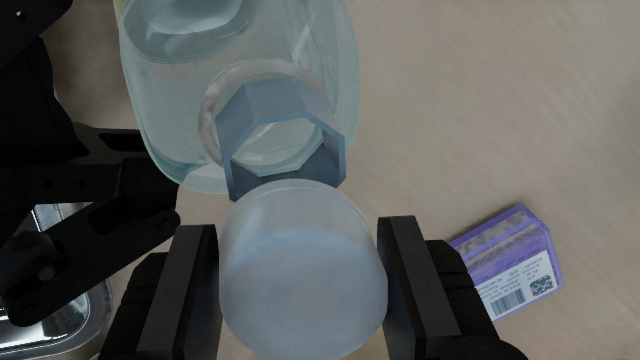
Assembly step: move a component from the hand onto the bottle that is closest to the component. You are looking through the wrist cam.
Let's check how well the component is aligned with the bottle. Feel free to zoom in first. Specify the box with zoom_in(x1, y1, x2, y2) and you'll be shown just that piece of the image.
zoom_in(90, 0, 440, 350)
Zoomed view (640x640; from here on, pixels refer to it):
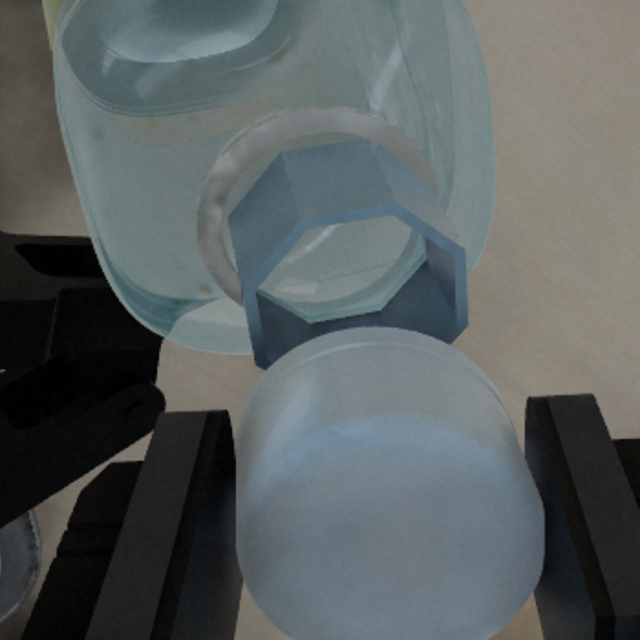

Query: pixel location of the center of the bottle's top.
(358, 308)

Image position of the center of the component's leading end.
(374, 448)

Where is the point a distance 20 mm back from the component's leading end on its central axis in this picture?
(376, 558)

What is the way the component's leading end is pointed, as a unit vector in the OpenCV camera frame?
[-0.05, -0.45, 0.89]

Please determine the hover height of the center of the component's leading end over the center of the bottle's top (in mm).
8.9 mm

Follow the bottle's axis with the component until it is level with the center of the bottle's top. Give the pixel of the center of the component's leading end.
(360, 402)

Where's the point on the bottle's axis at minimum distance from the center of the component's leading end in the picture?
(374, 352)

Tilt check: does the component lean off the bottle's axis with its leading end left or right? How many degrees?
Right, 9 degrees

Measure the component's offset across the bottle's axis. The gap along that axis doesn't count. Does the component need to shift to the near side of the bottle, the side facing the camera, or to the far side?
near

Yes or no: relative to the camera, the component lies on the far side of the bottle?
Yes

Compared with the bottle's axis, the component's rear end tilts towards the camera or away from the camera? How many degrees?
Towards, 10 degrees

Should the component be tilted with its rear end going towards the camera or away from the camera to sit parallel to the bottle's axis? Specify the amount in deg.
Away, 10 degrees

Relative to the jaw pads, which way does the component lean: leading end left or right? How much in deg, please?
0 degrees
